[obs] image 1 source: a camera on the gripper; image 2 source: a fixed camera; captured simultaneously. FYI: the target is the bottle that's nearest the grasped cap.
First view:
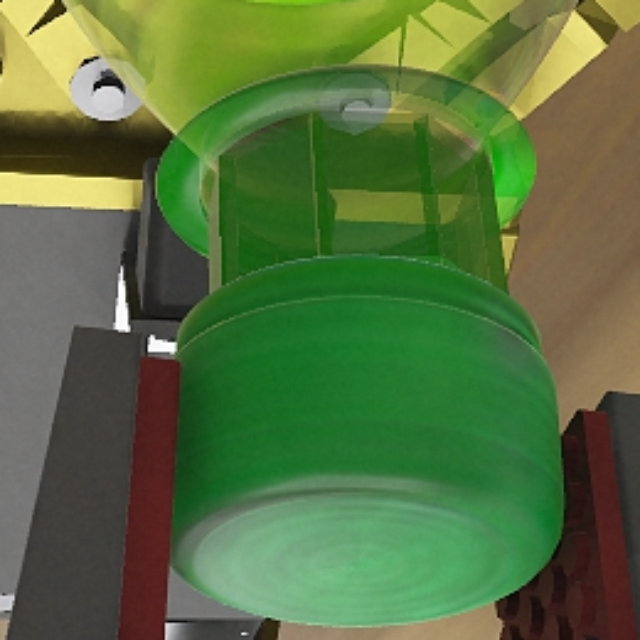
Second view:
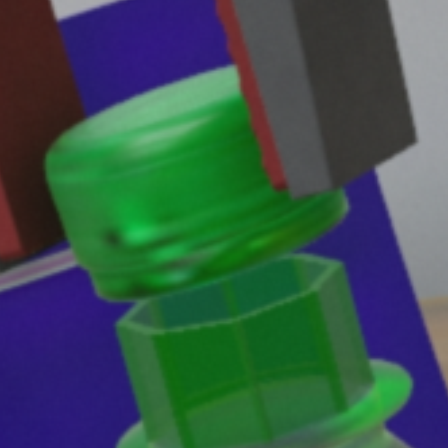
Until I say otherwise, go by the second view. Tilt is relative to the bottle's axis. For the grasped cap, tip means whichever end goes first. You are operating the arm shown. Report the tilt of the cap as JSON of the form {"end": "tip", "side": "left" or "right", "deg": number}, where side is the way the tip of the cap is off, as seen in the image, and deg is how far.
{"end": "tip", "side": "right", "deg": 4}

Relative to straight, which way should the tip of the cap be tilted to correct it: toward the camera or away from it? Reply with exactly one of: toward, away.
away

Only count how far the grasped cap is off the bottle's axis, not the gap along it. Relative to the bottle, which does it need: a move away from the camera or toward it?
toward

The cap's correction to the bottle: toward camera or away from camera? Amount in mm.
Toward camera, 3.5 mm.
